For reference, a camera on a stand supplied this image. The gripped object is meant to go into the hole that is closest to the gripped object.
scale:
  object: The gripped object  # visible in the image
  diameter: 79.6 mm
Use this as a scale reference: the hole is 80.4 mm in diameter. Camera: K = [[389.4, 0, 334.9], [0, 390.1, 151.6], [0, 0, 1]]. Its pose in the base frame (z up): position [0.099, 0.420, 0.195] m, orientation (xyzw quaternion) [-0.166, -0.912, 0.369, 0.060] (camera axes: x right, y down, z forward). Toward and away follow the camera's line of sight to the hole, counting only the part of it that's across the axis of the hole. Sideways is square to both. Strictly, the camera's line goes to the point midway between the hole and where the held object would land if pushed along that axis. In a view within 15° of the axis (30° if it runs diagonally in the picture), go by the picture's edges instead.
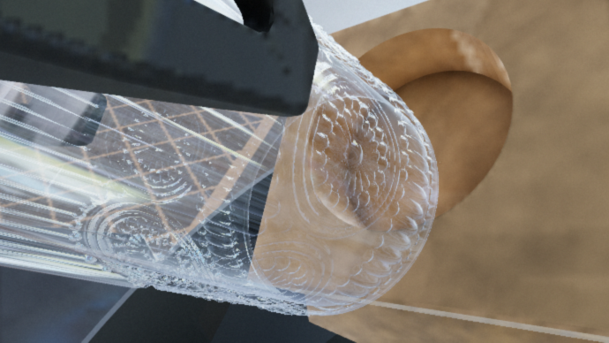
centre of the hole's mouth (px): [394, 121]
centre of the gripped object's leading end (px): [328, 193]
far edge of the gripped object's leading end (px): [272, 141]
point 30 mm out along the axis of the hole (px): [349, 76]
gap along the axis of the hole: 7.5 mm
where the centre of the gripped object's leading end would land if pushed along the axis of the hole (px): [341, 199]
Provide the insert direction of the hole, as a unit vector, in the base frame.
[-0.60, 0.00, -0.80]
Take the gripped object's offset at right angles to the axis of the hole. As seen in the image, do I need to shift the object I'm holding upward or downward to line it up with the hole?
upward
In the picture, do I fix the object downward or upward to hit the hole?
Fix it upward in the picture.
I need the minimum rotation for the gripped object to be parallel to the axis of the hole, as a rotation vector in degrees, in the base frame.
[4, 1, -3]
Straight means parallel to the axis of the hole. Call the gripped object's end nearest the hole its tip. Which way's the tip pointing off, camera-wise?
Away from the camera.
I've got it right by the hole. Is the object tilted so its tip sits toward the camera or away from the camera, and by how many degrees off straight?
Tip away from the camera, 5°
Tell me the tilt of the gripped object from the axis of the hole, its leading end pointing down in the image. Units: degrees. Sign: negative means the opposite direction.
-1
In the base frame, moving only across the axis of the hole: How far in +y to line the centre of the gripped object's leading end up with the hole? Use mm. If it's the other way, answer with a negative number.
-12.7
